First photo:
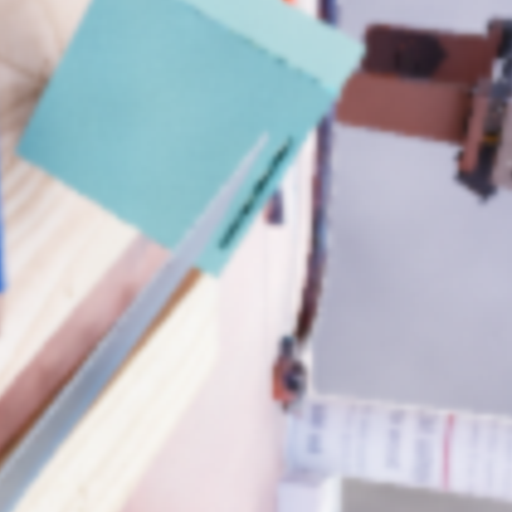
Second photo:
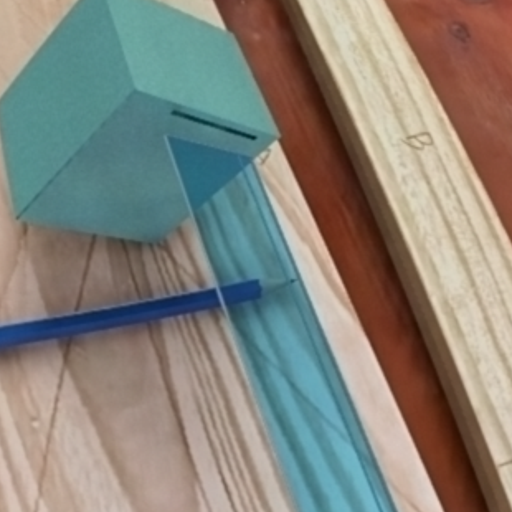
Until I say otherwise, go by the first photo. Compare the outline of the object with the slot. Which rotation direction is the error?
Counterclockwise

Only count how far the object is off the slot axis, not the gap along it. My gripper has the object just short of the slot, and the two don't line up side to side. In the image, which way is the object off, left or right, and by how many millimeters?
Left, 3.9 mm

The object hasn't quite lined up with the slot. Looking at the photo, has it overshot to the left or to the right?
It has overshot to the left.

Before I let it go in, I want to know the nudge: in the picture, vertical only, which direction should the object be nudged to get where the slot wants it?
Down

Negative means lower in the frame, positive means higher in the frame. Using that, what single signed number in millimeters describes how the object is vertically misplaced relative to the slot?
+2.2 mm
